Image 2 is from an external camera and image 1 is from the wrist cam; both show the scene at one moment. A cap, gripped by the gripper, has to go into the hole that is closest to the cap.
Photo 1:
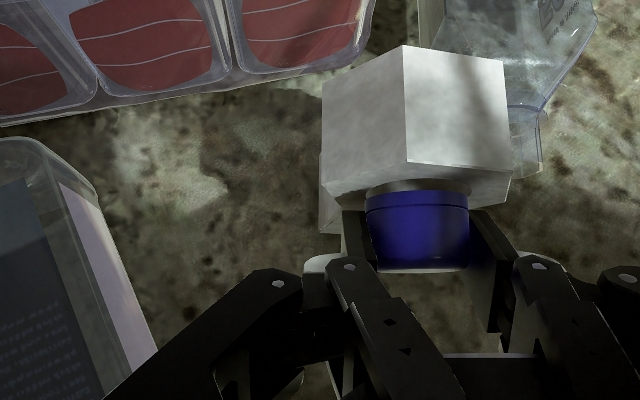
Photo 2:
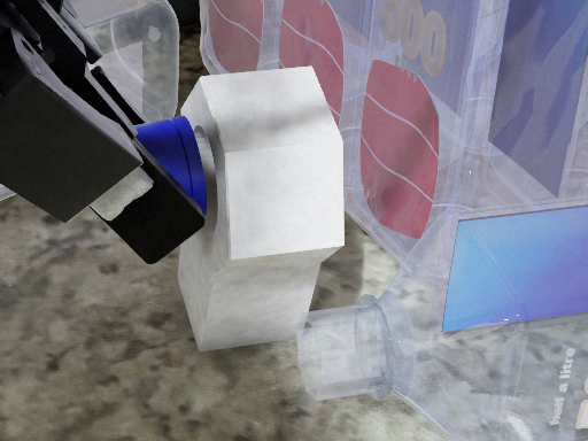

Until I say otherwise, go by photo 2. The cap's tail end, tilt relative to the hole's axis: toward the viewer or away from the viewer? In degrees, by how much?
1.9° away
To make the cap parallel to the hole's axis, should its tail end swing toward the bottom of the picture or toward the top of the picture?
Up
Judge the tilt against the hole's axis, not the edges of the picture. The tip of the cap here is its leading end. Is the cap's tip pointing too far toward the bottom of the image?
No
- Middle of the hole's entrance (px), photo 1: (417, 194)
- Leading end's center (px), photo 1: (415, 200)
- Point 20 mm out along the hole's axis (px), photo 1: (420, 256)
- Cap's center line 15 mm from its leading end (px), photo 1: (417, 248)
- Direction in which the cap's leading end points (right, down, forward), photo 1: [-0.01, -0.98, 0.19]
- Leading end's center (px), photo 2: (192, 167)
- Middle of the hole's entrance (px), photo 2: (203, 180)
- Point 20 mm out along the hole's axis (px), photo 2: (138, 187)
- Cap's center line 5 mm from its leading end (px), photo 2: (176, 170)
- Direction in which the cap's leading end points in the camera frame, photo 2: [0.95, -0.20, 0.24]
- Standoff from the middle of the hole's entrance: 3.1 mm
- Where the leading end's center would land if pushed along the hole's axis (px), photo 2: (202, 166)
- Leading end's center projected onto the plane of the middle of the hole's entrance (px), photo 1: (414, 191)
